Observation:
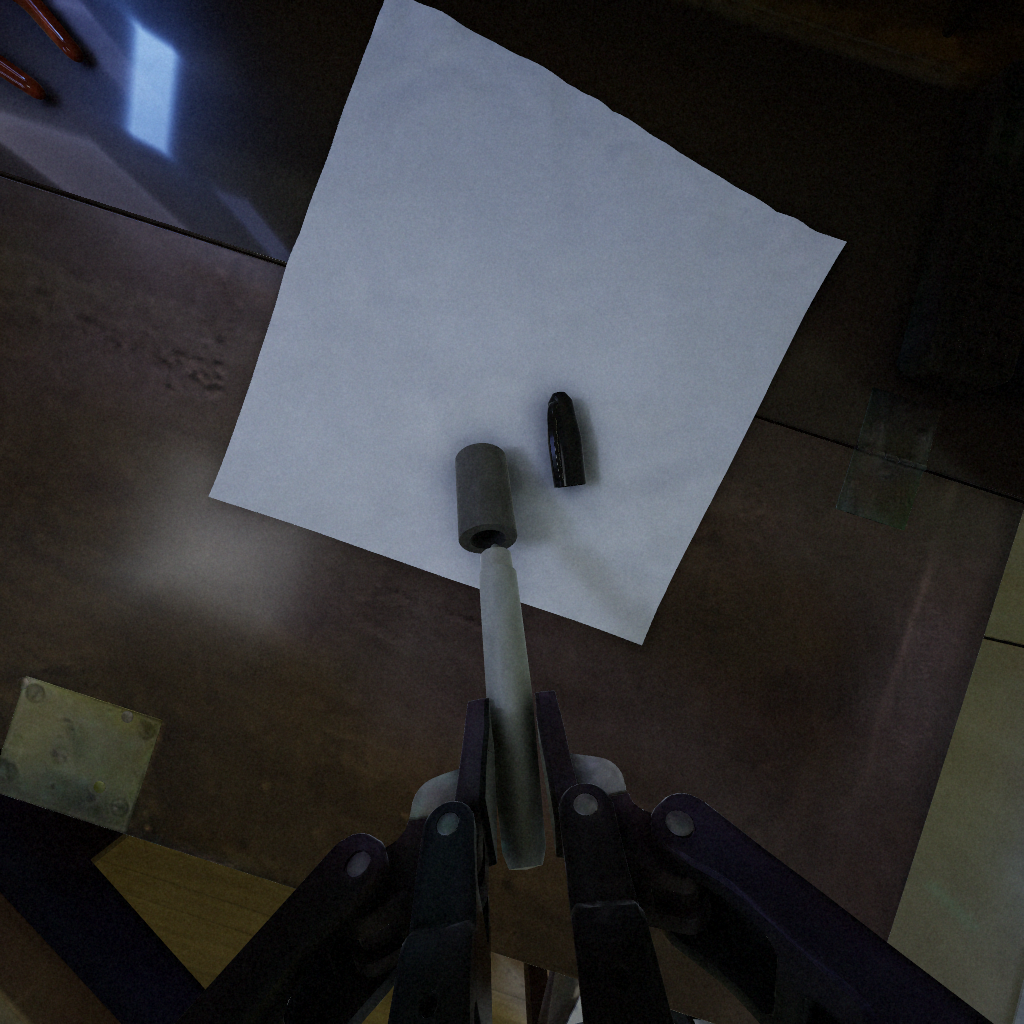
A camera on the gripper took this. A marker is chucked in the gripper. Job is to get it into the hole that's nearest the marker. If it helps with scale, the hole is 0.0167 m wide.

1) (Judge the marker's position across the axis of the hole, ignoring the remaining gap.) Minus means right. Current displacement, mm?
-2.8 mm

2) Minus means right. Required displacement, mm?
2.8 mm

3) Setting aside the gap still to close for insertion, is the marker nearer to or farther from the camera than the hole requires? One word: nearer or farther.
nearer

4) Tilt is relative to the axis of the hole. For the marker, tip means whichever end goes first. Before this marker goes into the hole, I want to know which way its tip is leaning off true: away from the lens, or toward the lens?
Away from the lens
